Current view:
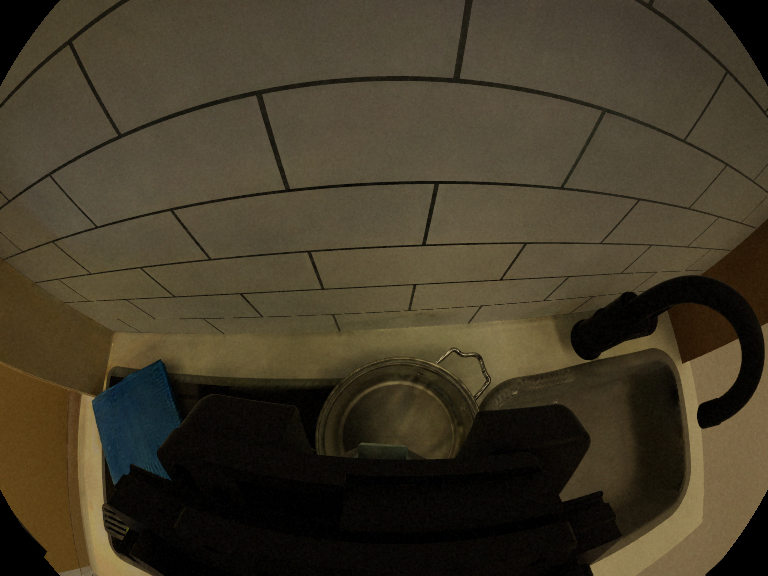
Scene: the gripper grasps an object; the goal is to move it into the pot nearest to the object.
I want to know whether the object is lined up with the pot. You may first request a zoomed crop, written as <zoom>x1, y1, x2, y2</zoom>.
<zoom>150, 176, 550, 576</zoom>
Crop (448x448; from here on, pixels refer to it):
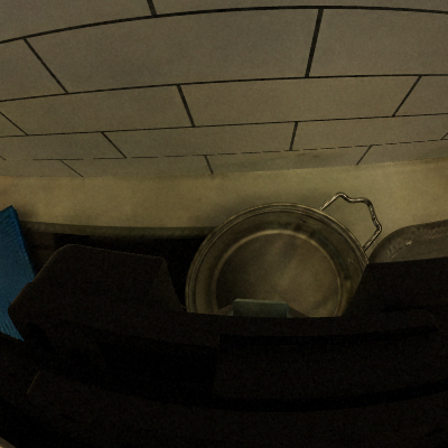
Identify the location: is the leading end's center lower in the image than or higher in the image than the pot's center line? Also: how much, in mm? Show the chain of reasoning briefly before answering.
Leading end at x=259, y=322, pot at x=281, y=294
Gap along the axis ≈ 7.4 mm
Pushed straight in, it lands at x=259, y=320
Its miss has a component of 26.4 px down in the image
Scale that way ≈ 1.85 px/mm
Offset = 26.4 / 1.85 = 14.3 mm
Final answer: Lower, 14.3 mm
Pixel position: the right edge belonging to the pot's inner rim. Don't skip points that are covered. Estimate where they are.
x=371, y=288
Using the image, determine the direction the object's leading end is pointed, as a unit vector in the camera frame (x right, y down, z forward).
[-0.01, 0.45, 0.90]
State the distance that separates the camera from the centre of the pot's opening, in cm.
18.0 cm
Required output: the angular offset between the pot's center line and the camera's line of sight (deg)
4 degrees
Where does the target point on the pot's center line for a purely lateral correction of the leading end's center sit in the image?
x=282, y=294
